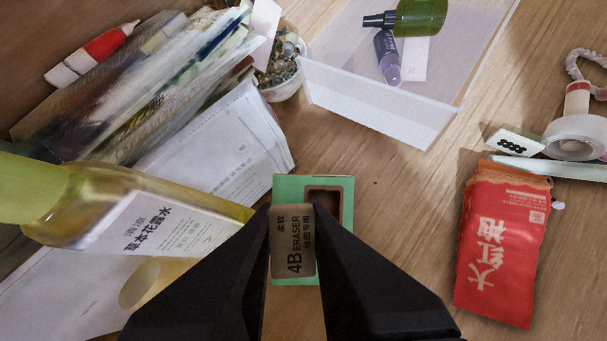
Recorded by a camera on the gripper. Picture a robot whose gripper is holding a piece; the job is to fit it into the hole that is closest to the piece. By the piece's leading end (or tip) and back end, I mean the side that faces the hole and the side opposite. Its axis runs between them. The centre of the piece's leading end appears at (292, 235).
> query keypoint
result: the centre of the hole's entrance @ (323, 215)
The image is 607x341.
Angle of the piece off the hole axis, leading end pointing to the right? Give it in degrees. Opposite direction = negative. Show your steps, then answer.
Leading end at (292, 235)
10 mm back along its center line: (292, 241)
If it were straight, that would be at (292, 241)
The difference has a component of 0.2 px to the right
At about 1.81 px/mm, that's 0.2 / 1.81 = 0.1 mm
Its back end leans asin(0.1 / 10) = 1° that way, so its leading end points to the left
Answer: -1
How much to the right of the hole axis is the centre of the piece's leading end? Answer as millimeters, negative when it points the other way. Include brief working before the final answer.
Leading end at (292, 235), hole at (323, 215)
Gap along the axis ≈ 33.7 mm
Pushed straight in, it lands at (292, 218)
Its miss has a component of 30.3 px to the left
Scale that way ≈ 1.3 px/mm
Offset = 30.3 / 1.3 = 23.3 mm
Answer: -23.3
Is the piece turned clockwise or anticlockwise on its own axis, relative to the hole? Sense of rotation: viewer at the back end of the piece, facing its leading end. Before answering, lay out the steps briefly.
Across its leading end, its midline runs from (271, 236) to (312, 233)
Matched to the hole, that would run from (271, 234) to (312, 235)
So it's rolled about 3° anticlockwise
Answer: anticlockwise
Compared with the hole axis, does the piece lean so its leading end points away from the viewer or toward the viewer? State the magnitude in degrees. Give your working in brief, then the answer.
If it were straight, the piece would be seen about 21° from end-on
It's seen about 21° from end-on
Its back end leans 21 - 21 = 0°
Answer: 0°
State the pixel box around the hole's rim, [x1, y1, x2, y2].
[305, 189, 340, 240]
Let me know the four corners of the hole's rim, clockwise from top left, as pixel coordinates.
(307, 189), (340, 190), (338, 240), (305, 240)
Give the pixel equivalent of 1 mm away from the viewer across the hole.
1.3
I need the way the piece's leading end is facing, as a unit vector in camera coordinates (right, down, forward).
[-0.06, -0.05, 1.00]
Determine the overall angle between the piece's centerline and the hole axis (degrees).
1
